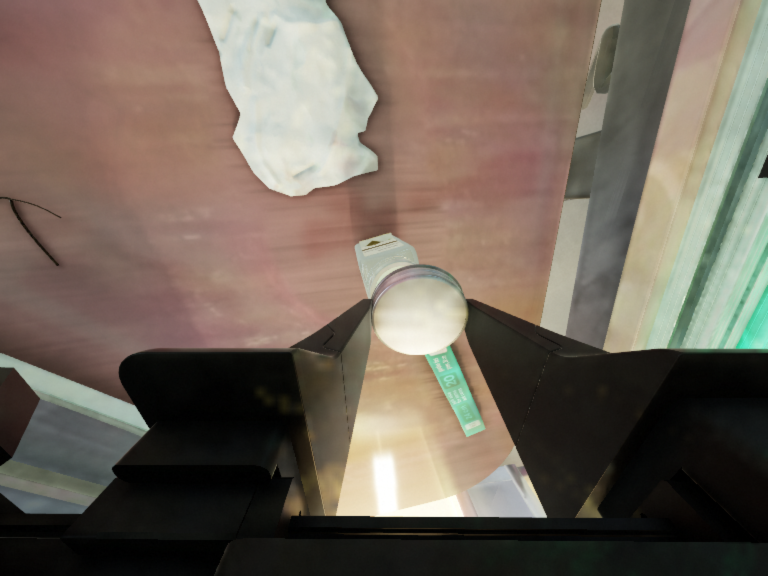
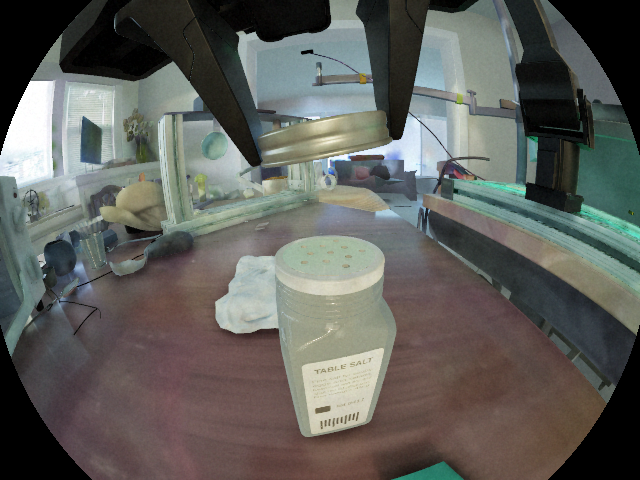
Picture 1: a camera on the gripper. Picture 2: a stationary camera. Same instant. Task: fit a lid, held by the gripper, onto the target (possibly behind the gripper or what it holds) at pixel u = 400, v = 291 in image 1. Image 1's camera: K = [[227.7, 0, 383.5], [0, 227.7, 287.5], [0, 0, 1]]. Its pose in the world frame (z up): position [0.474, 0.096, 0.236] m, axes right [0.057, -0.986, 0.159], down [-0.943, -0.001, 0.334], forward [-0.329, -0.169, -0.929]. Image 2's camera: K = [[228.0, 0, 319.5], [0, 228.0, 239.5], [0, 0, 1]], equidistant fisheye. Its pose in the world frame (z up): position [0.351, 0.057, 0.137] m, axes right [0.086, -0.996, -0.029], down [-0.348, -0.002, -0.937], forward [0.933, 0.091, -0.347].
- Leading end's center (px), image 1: (416, 307)
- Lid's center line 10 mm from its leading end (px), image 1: (419, 319)
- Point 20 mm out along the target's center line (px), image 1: (408, 304)
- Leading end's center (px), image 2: (326, 150)
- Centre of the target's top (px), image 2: (329, 252)
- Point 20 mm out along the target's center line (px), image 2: (328, 196)
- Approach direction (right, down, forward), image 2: [0.03, 0.94, 0.35]
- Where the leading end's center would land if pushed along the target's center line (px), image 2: (328, 247)
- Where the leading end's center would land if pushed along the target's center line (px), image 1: (400, 283)
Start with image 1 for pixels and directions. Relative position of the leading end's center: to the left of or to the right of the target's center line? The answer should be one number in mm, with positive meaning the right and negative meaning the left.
-0.3
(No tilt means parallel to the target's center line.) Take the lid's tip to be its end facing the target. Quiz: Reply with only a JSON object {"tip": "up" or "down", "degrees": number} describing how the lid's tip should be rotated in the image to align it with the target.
{"tip": "down", "degrees": 8}
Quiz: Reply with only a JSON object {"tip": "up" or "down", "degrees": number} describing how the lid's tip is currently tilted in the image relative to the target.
{"tip": "up", "degrees": 8}
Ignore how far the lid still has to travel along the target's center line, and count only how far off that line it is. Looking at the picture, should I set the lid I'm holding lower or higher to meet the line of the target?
lower
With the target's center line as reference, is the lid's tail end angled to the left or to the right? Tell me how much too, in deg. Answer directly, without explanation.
Left, 10 degrees
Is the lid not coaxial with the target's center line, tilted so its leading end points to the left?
No
